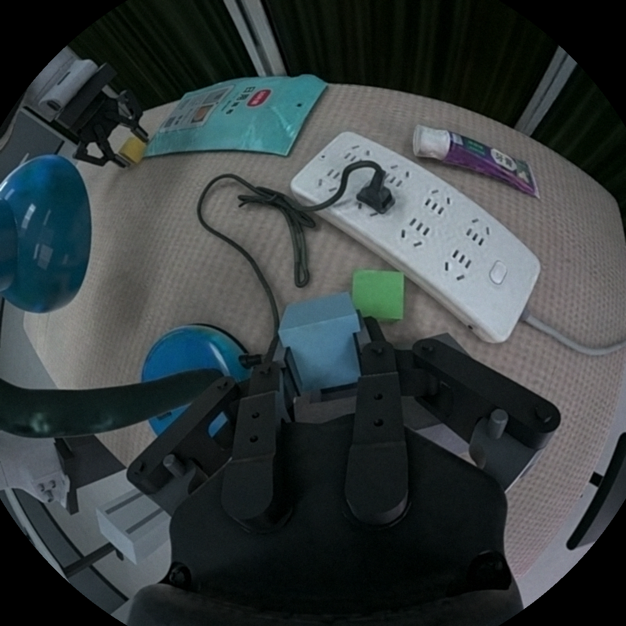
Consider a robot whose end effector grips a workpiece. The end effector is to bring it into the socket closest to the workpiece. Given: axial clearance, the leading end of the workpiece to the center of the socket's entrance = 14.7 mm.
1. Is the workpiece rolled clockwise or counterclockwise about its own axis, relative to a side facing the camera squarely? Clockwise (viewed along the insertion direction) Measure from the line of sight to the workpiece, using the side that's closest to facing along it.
Clockwise

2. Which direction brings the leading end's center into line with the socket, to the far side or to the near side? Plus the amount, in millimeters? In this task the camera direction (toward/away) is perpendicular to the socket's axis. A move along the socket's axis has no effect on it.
Far side, 7.6 mm

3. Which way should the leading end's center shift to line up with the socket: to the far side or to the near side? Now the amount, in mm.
Far side, 7.6 mm

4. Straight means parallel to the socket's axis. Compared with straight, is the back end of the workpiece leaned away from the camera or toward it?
Toward the camera

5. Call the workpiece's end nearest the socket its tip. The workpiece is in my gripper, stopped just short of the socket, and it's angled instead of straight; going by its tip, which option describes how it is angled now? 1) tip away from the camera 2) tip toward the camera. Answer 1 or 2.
1
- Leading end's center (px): x=332, y=367
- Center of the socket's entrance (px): x=341, y=380
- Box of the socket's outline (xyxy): [309, 359, 376, 404]
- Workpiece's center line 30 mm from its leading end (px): x=320, y=318
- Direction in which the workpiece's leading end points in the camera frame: [0.23, 0.90, 0.36]
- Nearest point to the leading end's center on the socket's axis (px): x=336, y=359
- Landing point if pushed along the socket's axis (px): x=338, y=388
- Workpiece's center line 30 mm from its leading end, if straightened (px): x=319, y=317
